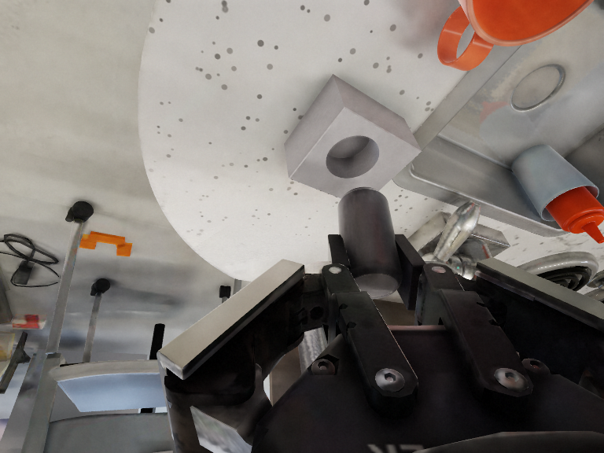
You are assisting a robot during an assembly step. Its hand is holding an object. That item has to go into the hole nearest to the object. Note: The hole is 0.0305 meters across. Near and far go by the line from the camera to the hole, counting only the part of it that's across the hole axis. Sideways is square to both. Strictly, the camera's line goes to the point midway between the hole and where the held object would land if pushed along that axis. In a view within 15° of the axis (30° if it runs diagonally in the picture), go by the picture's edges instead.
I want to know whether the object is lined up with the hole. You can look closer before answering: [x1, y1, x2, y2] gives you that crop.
[260, 60, 490, 290]
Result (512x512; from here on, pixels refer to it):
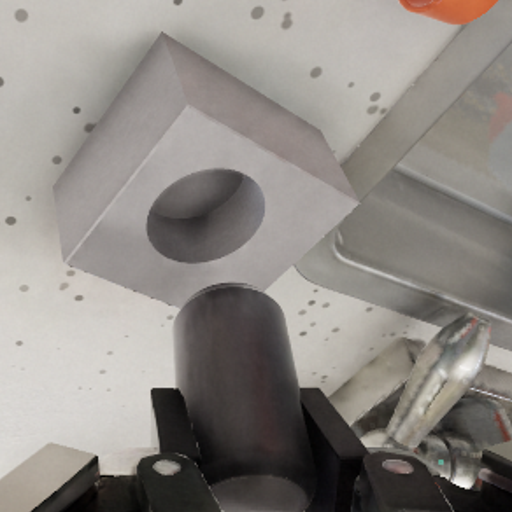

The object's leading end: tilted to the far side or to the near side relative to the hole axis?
far side

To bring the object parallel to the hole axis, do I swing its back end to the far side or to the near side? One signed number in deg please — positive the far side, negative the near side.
5.8

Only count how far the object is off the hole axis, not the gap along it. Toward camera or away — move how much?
14.8 mm toward the camera.

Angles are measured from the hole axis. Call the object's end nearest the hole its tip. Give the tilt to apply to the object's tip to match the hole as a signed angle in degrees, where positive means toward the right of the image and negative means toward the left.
-7.1°

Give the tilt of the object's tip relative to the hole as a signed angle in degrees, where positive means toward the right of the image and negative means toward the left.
+7.1°

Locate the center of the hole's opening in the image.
[205, 218]

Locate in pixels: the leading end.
[226, 317]

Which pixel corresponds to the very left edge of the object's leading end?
[179, 328]

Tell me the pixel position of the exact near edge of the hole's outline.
[191, 173]

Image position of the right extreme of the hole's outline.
[264, 198]

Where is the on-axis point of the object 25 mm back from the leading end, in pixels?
[236, 393]

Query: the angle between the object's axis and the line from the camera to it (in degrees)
45.0°

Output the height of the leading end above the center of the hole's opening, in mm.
20.8 mm

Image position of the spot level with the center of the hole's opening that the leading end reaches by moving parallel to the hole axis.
[208, 260]
